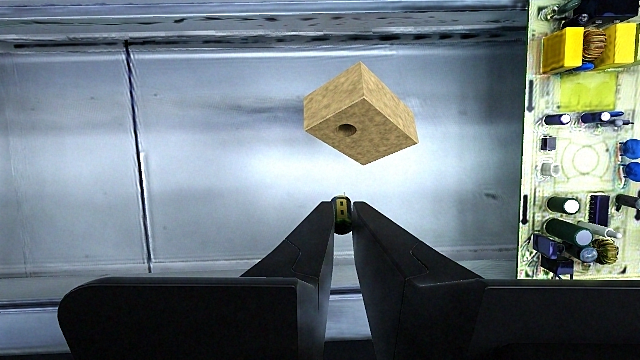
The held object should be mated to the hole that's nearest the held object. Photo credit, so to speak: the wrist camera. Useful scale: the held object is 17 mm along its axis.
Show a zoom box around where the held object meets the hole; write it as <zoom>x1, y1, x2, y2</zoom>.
<zoom>250, 120, 440, 310</zoom>
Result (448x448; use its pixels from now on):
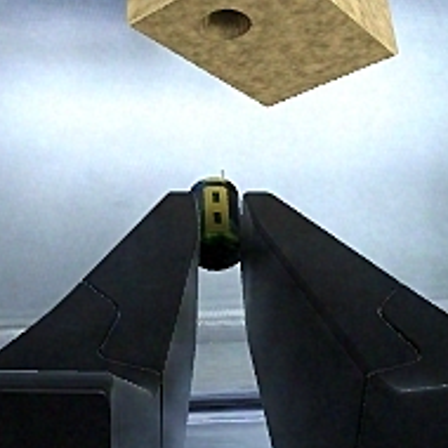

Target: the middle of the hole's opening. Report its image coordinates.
[224, 25]

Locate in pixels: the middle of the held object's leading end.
[212, 178]

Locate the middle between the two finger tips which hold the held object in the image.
[211, 225]

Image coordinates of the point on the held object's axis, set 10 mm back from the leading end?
[214, 219]

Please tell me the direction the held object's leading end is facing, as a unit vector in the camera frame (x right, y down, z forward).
[0.01, -0.61, 0.79]

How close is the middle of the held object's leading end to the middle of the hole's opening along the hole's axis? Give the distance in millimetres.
30.8 mm

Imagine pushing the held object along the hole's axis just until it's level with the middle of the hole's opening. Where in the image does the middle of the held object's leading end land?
[203, 26]

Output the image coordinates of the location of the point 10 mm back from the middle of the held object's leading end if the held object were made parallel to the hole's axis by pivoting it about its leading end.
[215, 235]

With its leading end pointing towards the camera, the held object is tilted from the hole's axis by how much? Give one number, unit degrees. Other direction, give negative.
-26

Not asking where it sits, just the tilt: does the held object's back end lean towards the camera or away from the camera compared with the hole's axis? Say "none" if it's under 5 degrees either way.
towards

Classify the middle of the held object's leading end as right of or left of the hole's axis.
left

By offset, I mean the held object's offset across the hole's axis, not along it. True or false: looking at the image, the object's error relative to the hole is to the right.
False
